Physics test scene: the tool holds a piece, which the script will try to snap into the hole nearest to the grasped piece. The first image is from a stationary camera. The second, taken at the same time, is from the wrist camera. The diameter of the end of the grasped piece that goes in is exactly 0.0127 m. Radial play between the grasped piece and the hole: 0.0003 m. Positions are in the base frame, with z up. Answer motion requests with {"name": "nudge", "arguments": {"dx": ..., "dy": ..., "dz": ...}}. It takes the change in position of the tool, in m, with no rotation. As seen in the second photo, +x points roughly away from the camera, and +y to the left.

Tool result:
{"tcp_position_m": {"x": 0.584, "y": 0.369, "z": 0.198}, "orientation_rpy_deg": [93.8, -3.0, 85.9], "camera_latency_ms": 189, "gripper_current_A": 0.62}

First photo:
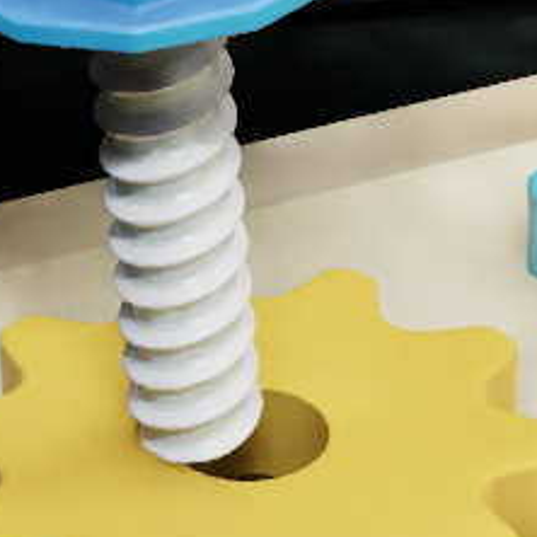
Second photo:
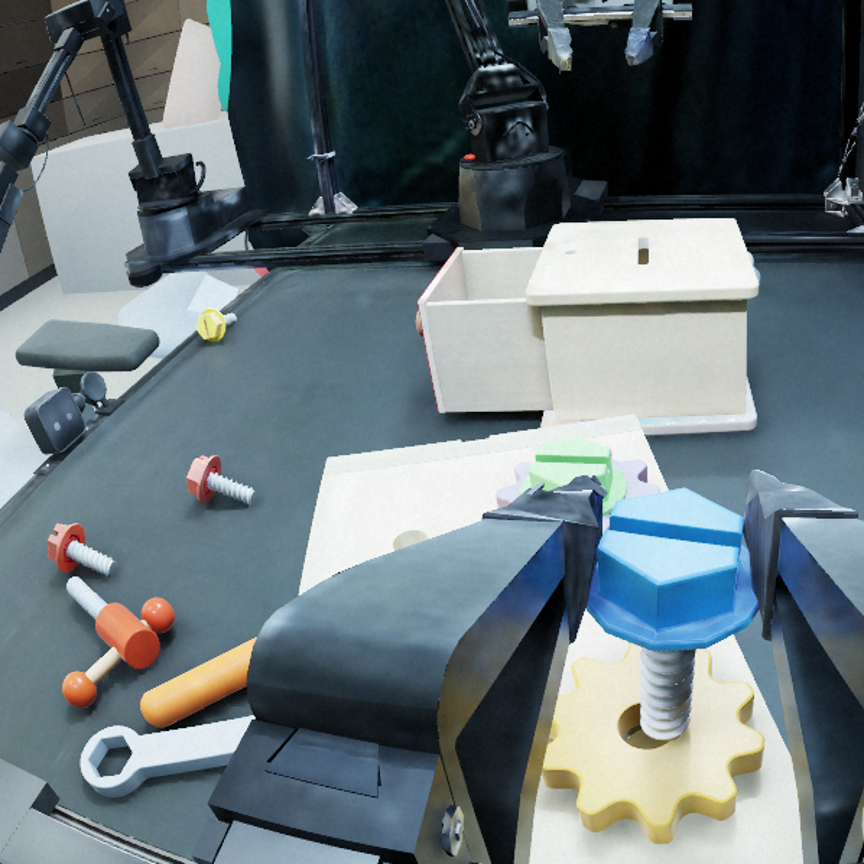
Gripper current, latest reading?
0.62 A

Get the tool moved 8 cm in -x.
{"name": "nudge", "arguments": {"dx": -0.080, "dy": 0.000, "dz": 0.000}}
